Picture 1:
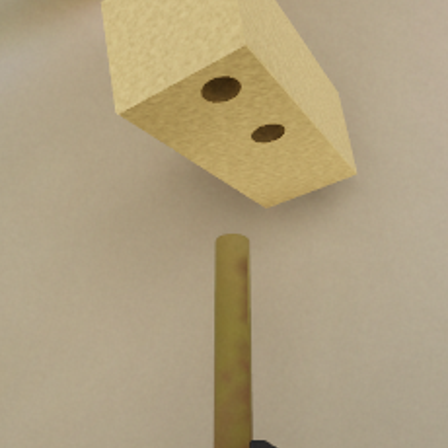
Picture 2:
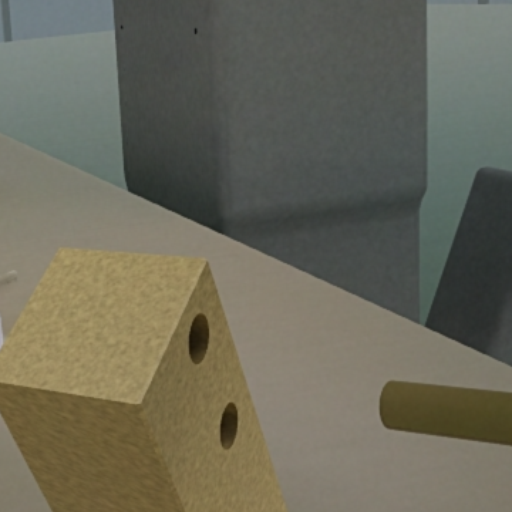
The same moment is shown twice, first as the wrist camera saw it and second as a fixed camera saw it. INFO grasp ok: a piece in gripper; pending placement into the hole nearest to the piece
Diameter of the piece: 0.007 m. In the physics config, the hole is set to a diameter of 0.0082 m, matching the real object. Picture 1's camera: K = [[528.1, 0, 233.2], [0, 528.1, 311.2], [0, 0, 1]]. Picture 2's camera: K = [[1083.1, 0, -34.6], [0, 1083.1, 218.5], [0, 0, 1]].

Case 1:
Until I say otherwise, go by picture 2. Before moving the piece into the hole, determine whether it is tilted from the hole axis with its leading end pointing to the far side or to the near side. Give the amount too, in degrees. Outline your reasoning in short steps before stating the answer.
If it were straight, the piece would be seen about 77° from end-on
It's seen about 66° from end-on
Its back end leans 77 - 66 = 11° to the near side, so its leading end points to the far side
Answer: far side, 11°
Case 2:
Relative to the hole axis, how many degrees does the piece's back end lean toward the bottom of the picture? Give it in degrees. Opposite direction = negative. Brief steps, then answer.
Leading end at (388, 404)
10 mm back along its center line: (460, 413)
If it were straight, that would be at (464, 415)
The difference has a component of 1.8 px toward the top of the picture
At about 7.37 px/mm, that's 1.8 / 7.37 = 0.2 mm
Its back end leans asin(0.2 / 10) = 1° that way, so its leading end points toward the bottom of the picture
Answer: -1
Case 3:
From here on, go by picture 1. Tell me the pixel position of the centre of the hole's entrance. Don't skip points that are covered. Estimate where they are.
(221, 90)
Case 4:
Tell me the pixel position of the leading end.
(232, 240)
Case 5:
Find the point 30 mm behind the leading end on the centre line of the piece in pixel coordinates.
(232, 391)
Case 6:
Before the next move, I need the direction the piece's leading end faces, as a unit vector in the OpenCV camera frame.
[0.00, -0.95, 0.30]
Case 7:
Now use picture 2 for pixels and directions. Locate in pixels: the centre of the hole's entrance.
(199, 338)
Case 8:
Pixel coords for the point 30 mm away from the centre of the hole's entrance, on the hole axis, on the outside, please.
(395, 362)
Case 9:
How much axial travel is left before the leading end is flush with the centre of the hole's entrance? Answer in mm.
29.7 mm
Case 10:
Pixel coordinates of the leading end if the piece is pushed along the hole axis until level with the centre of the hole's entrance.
(193, 377)
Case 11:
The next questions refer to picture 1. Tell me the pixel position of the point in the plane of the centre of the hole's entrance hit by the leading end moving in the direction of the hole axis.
(208, 108)
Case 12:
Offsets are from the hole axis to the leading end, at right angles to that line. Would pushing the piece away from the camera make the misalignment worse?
Yes
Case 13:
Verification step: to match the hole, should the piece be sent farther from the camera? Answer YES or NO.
NO
